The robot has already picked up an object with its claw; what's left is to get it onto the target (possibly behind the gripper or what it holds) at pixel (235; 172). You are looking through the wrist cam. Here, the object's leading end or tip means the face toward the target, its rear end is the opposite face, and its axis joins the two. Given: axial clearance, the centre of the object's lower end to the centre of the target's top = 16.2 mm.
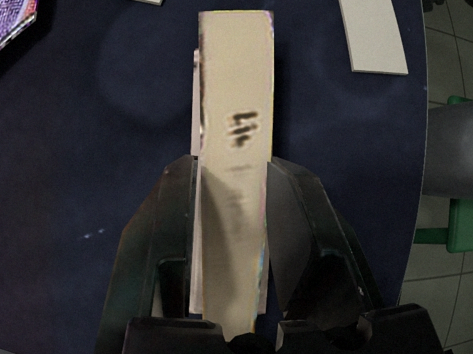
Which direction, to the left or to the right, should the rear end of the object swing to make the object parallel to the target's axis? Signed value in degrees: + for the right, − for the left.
-3
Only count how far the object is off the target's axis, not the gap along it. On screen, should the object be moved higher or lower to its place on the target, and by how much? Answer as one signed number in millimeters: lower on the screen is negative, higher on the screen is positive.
+1.2 mm
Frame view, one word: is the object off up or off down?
down
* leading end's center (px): x=233, y=174
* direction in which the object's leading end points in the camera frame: [-0.01, 0.11, 0.99]
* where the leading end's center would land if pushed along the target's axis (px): x=231, y=175
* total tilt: 3°
